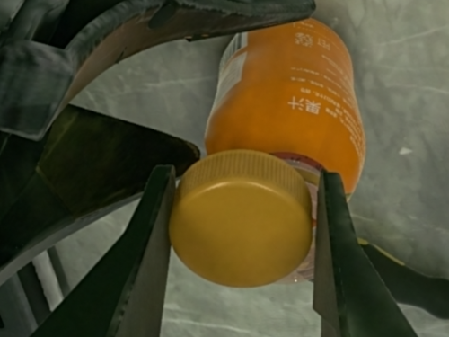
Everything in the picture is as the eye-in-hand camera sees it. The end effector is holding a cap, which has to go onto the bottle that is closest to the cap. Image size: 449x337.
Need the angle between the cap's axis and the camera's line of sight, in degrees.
42
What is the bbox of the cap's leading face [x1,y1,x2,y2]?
[174, 148, 312, 256]
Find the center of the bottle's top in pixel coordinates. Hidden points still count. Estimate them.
(282, 247)
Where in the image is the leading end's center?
(243, 205)
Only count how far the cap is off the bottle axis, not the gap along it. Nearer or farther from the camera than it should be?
nearer
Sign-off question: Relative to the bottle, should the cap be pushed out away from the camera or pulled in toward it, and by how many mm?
Out away from the camera, 22.2 mm
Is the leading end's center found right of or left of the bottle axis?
left
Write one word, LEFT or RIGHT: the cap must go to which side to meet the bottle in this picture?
RIGHT
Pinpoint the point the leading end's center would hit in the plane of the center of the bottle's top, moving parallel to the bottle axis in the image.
(244, 190)
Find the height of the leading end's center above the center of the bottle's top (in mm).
6.2
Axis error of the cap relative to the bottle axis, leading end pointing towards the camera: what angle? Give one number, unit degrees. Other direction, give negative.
-1
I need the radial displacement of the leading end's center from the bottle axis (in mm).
25.7
